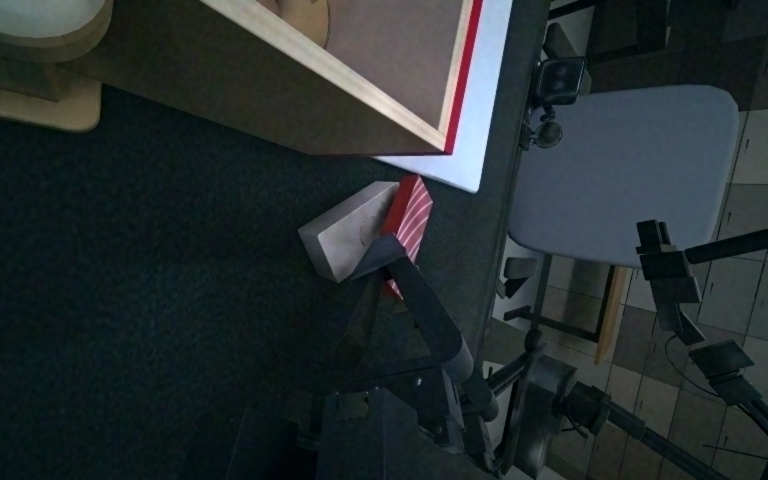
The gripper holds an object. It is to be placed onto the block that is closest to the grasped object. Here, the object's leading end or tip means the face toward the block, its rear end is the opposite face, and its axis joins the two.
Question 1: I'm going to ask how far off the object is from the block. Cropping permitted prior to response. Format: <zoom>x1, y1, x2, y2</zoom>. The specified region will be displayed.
<zoom>270, 120, 500, 350</zoom>
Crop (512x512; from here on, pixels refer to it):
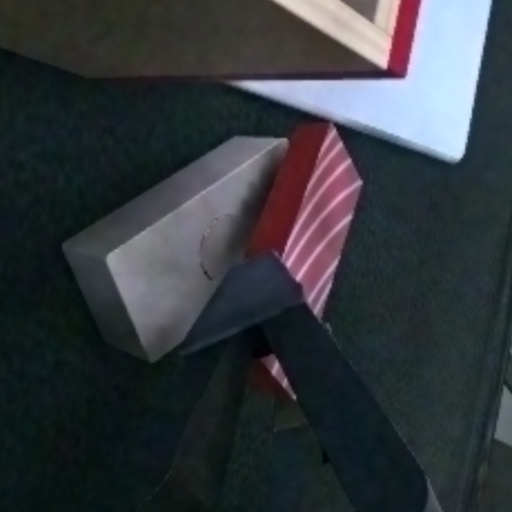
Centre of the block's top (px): (225,246)
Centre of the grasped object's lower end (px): (279,250)
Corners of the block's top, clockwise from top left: (102,251), (288,136), (314,242), (154,371)
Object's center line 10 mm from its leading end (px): (312,248)
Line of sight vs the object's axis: 60°
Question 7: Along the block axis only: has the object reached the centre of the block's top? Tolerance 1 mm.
No
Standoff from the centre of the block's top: 18 mm
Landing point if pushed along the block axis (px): (234,241)
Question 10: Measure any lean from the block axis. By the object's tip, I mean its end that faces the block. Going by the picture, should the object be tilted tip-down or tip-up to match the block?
tip-up
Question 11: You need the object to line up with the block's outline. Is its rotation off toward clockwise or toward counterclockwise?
It's off toward counterclockwise.
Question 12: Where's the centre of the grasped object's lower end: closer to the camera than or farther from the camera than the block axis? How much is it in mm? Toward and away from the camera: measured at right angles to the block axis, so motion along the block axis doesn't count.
Farther, 3 mm
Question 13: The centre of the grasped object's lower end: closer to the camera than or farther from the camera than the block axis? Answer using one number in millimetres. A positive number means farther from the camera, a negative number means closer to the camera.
3
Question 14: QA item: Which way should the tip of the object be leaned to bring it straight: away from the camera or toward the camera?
The tip should be leaned 10° away from the camera.
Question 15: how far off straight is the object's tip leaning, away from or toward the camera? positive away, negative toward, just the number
-10°
